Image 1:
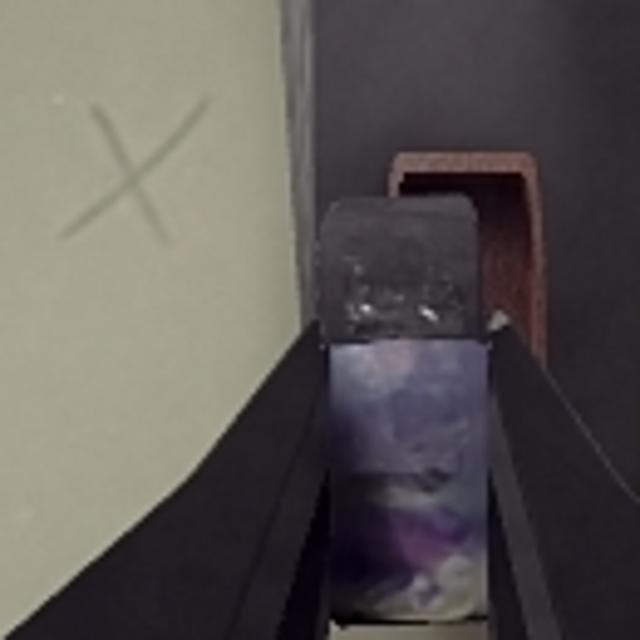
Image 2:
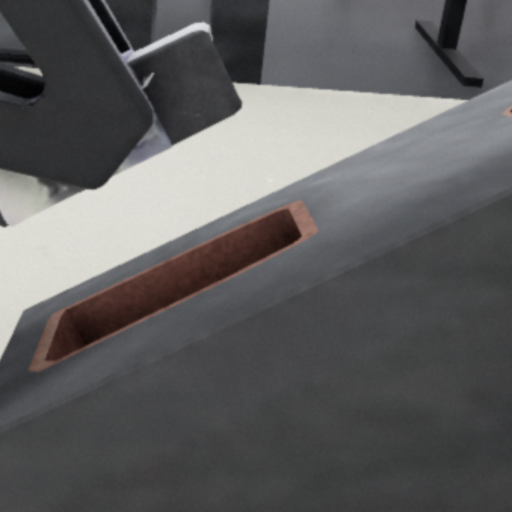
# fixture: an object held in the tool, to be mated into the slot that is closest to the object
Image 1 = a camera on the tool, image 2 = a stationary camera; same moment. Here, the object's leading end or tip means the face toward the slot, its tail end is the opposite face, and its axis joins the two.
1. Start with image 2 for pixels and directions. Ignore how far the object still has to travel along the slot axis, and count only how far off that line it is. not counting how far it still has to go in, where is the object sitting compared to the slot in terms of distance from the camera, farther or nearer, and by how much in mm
farther, 7 mm
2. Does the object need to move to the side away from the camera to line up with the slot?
No
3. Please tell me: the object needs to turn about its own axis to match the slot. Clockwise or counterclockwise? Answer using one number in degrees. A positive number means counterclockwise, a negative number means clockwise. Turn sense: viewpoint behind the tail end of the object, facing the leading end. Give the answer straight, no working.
-1
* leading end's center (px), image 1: [413, 376]
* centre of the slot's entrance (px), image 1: [468, 332]
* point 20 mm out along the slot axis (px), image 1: [474, 387]
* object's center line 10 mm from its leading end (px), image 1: [411, 410]
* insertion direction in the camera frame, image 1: [0.04, -0.07, 1.00]
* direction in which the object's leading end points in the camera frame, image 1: [0.04, -0.07, 1.00]
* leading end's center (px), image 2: [125, 160]
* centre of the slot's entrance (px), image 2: [174, 280]
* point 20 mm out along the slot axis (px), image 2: [115, 166]
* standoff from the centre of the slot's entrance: 19 mm
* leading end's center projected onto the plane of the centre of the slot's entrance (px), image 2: [178, 262]
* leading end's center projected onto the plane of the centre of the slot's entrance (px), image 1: [416, 326]
